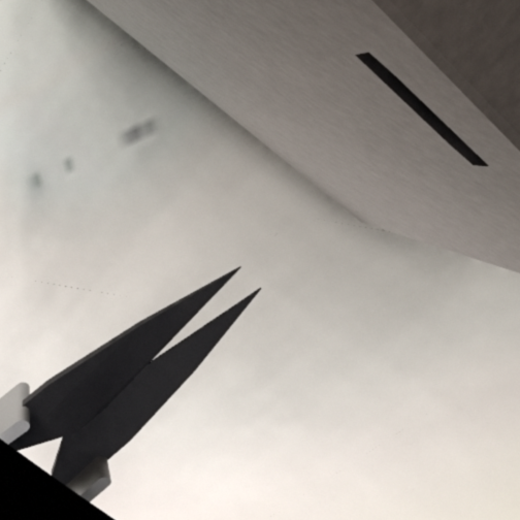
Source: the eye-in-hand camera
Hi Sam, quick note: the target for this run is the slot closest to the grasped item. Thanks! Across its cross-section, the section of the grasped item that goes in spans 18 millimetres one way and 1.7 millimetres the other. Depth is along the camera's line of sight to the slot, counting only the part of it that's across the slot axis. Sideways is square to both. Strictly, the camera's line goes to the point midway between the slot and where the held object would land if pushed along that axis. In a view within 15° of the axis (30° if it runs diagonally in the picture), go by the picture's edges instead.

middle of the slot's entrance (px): (424, 112)
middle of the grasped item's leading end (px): (251, 277)
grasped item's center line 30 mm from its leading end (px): (71, 426)
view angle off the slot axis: 74°
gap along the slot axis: 19.3 mm
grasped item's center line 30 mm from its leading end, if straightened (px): (98, 455)
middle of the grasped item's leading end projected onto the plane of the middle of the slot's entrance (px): (403, 100)
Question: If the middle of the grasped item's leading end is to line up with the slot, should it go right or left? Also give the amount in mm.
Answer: right, 2.3 mm
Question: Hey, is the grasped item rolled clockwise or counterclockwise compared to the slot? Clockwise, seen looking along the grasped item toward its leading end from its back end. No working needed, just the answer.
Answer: clockwise
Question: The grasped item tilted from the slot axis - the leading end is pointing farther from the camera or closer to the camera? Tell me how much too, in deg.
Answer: closer, 1°
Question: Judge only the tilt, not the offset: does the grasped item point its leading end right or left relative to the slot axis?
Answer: right
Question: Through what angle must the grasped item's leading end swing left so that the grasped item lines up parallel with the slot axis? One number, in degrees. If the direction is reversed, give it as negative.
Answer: +12
